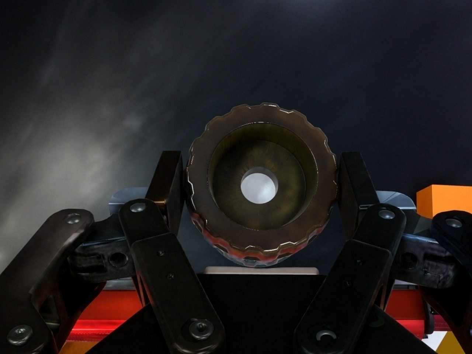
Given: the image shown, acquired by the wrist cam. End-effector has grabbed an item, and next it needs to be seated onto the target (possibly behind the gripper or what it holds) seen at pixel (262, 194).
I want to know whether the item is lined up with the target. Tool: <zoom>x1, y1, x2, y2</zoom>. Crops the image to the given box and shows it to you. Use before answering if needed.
<zoom>140, 80, 360, 300</zoom>
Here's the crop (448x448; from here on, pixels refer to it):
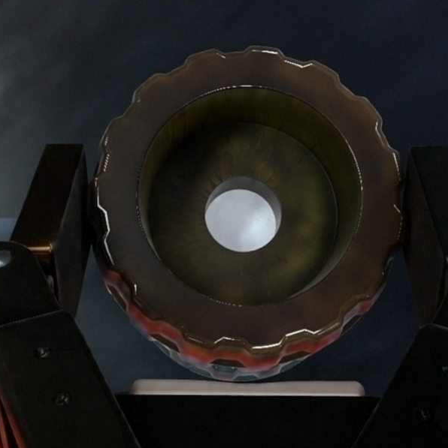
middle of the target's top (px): (249, 233)
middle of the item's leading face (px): (239, 225)
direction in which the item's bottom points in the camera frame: [-0.01, 0.21, 0.98]
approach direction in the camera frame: [-0.02, 0.18, 0.98]
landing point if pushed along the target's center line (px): (237, 229)
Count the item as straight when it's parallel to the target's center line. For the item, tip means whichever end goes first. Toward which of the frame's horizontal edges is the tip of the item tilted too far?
Toward the bottom edge
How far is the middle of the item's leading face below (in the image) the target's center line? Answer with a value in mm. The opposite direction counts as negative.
-0.8
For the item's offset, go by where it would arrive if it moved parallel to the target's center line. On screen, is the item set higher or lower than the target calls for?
higher
